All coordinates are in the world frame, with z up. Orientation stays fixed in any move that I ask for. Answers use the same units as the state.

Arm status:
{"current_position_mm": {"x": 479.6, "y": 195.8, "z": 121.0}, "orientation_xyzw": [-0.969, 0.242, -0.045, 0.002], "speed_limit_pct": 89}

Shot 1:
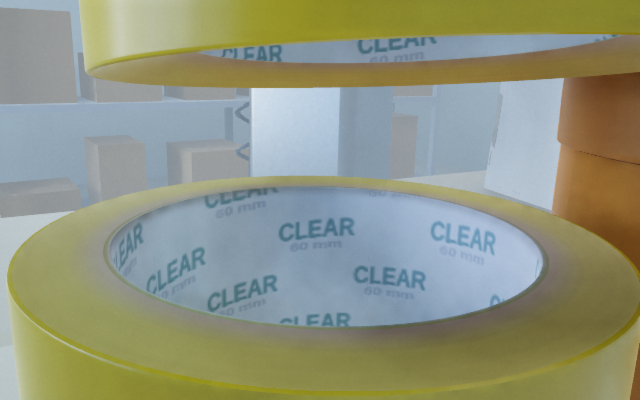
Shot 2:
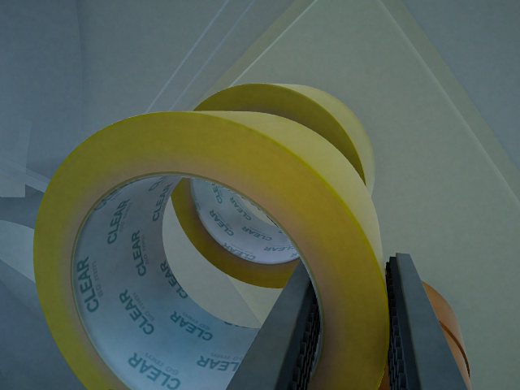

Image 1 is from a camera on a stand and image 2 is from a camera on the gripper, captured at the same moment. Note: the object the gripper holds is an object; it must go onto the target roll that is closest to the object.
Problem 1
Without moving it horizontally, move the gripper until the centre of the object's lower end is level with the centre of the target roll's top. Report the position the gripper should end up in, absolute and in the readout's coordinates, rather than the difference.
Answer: {"x": 479.6, "y": 195.8, "z": 88.8}
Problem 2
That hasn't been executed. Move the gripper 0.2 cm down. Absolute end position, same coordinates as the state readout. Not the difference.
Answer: {"x": 479.6, "y": 195.8, "z": 119.0}
